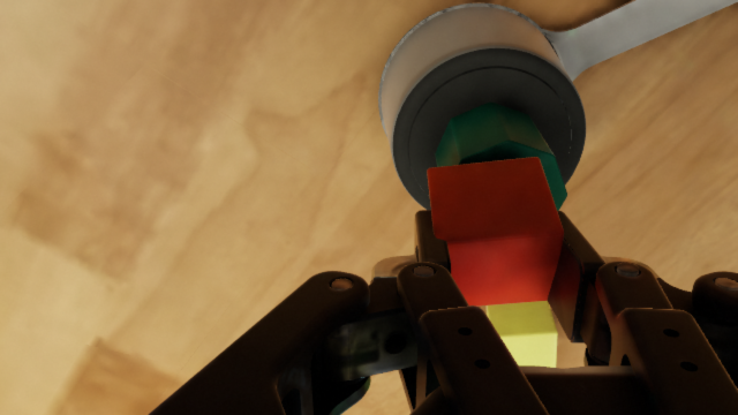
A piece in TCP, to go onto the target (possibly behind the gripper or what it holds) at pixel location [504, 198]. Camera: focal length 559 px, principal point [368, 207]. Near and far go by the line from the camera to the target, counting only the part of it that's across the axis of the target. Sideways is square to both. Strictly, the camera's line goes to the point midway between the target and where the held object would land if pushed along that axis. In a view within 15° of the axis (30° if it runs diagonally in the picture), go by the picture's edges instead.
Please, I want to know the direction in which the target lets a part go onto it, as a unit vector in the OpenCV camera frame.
[0.04, -0.49, 0.87]
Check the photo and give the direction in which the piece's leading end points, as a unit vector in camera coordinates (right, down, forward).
[0.02, -0.66, 0.75]
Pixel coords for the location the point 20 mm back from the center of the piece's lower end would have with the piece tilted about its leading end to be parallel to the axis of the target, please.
[492, 229]
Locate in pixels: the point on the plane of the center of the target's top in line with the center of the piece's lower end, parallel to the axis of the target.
[481, 190]
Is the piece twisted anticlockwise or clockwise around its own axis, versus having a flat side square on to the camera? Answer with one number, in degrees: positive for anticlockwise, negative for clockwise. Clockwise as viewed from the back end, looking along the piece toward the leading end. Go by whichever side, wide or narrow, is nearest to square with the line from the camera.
-8
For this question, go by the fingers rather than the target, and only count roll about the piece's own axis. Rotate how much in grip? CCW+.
-7°
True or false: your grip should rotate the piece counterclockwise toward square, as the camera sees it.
False
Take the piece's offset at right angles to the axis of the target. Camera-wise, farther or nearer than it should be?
Nearer
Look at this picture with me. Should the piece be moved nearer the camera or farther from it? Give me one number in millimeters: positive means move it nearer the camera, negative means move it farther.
-5.3 mm
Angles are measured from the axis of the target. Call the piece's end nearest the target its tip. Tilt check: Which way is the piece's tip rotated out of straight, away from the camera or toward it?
The tip is rotated 12° toward the camera.
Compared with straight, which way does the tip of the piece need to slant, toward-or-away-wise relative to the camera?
Away from the camera
